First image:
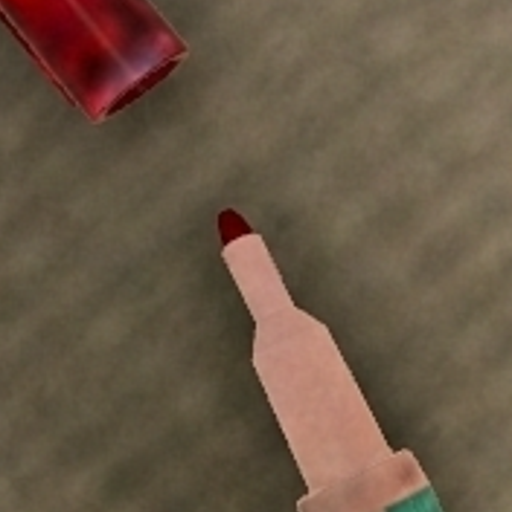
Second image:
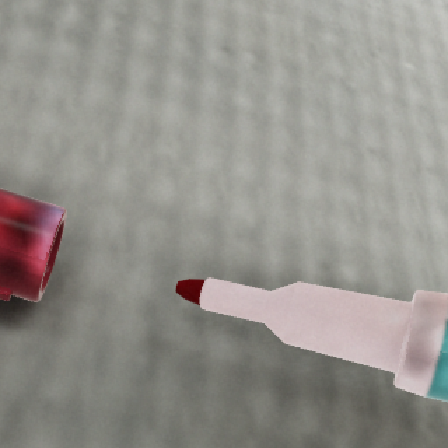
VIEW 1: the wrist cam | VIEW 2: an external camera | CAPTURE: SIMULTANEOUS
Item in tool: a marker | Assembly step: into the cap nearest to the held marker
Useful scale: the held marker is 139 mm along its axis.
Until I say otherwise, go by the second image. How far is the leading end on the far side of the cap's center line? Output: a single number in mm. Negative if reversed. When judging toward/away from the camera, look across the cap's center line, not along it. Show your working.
The second image: leading end at (177, 287), cap at (53, 256)
The first image: leading end at (225, 212), cap at (142, 87)
Let g be the gap along the axis, d the offset away from the second image's camera, and s the offset downward in the second image
s ≈ -1.1 mm
In the second image it looks 19.4 mm out along the axis: 1.0 g + 0.08 d = 19.4
In the first image it looks -1.7 mm across the axis (right is positive): 0.7 d - 0.71 s = -1.7
Solving: g = 19.7 mm, d = -3.5 mm
=> -3.5

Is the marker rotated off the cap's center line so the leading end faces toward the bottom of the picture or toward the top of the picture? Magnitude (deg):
down, 4 degrees

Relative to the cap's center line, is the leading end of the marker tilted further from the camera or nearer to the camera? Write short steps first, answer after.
If it were straight, the marker would be seen about 95° from end-on
It's seen about 74° from end-on
Its tail end leans 95 - 74 = 21° nearer to the camera, so its leading end points further from the camera
=> further

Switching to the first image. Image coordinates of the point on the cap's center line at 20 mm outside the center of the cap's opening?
(237, 205)

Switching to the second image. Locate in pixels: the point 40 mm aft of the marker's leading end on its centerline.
(423, 342)

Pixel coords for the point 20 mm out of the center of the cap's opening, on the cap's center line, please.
(175, 293)

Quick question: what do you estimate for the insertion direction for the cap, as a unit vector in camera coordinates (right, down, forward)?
[-0.92, -0.28, -0.26]

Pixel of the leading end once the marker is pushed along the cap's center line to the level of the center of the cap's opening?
(53, 248)

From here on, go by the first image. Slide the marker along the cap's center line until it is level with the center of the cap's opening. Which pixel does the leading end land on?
(129, 93)
